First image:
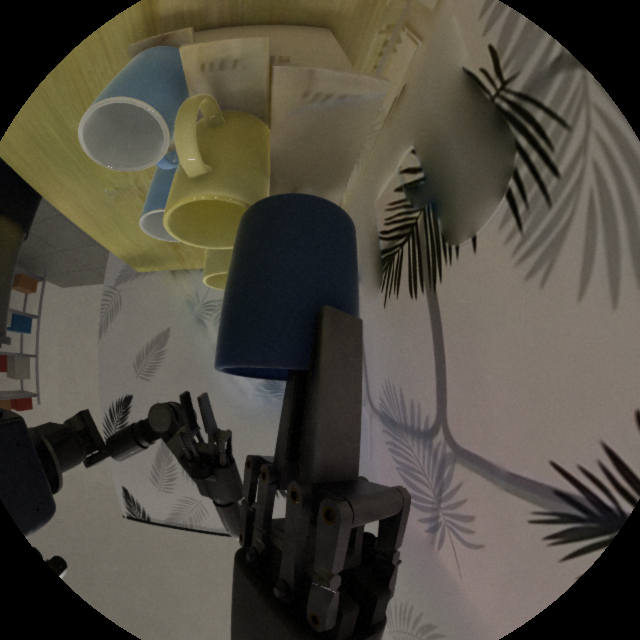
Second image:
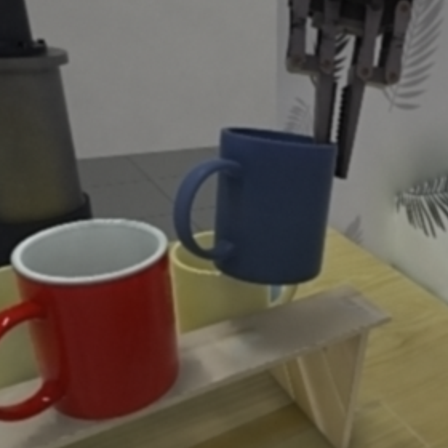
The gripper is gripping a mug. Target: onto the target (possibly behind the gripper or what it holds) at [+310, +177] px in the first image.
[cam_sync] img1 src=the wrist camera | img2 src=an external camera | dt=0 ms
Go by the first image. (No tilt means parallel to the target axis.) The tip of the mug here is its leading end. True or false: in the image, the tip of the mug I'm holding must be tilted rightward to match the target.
False
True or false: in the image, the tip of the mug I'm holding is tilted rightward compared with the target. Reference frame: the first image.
True
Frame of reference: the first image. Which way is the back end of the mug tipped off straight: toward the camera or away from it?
The back end is tipped toward the camera.
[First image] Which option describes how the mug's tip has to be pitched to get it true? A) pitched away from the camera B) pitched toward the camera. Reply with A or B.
B
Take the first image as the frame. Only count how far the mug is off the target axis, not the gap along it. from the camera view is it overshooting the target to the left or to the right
to the left
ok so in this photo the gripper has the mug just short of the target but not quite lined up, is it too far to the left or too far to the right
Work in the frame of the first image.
too far to the left
